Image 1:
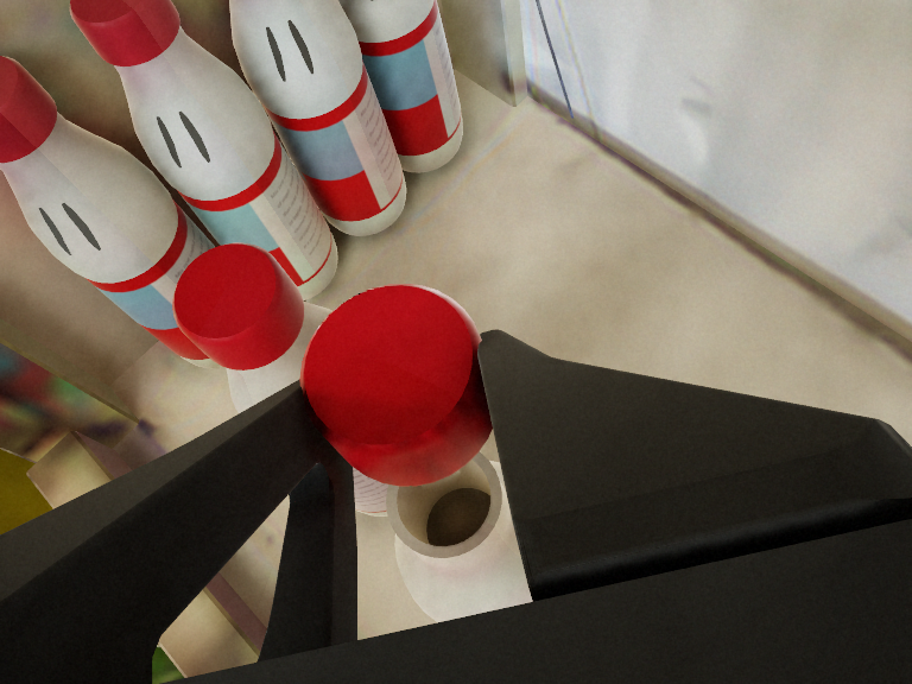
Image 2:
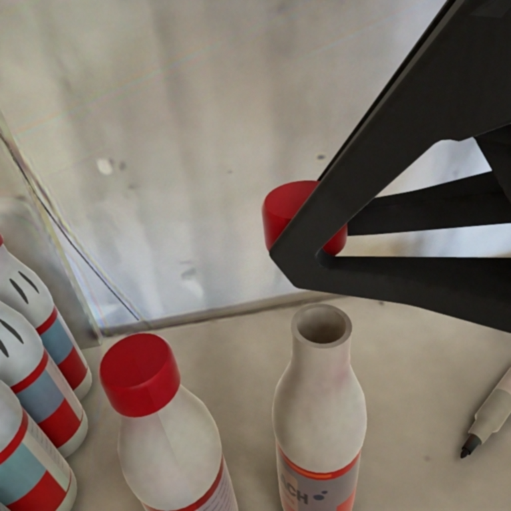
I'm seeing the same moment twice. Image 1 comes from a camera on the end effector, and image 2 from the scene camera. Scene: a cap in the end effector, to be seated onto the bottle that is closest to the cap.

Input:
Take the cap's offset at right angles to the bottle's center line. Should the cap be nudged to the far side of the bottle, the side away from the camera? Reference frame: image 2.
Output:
No

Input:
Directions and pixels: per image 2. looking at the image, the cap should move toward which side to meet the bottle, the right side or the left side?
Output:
the right side

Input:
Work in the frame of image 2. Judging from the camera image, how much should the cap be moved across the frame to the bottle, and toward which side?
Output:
6 mm toward the right

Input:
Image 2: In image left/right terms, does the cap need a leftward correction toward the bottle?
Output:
No

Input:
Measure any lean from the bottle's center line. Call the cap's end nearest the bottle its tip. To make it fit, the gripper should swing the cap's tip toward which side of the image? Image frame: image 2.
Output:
Left

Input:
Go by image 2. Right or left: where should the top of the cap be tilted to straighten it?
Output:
right

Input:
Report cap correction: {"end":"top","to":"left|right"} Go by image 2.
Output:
{"end":"top","to":"right"}
